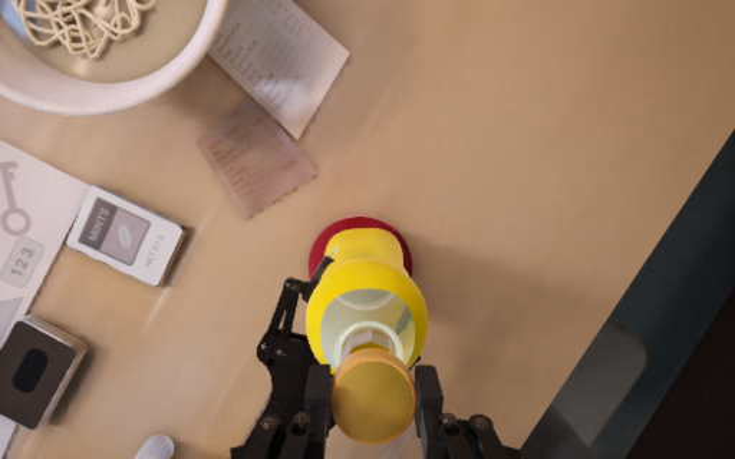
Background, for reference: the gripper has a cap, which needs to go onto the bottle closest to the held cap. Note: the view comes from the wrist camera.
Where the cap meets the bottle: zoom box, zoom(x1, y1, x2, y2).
zoom(300, 299, 460, 459)
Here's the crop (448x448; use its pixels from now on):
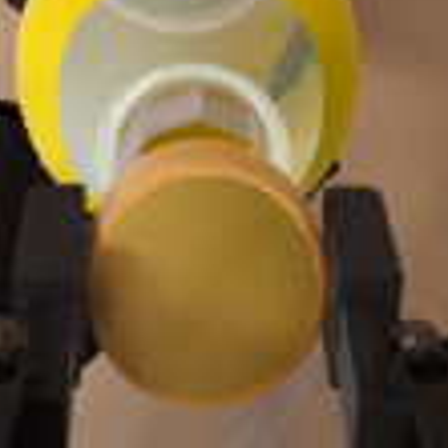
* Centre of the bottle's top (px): (195, 191)
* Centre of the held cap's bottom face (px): (202, 255)
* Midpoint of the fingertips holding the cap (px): (204, 253)
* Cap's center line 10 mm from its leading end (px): (205, 273)
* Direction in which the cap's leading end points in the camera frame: [-0.03, 0.08, 1.00]
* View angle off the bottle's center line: 23 degrees
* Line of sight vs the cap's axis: 13 degrees
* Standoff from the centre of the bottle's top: 27.9 mm
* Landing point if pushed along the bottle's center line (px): (196, 174)
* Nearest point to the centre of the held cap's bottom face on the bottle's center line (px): (200, 274)
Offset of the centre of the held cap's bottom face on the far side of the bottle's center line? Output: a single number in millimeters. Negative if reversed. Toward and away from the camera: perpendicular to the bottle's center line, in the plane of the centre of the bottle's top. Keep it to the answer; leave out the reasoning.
-2.7
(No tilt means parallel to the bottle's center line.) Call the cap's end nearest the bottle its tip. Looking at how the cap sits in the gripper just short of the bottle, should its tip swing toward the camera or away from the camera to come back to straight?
Its tip should swing 12° toward the camera.
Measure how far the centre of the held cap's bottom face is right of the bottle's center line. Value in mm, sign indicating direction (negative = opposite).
0.4
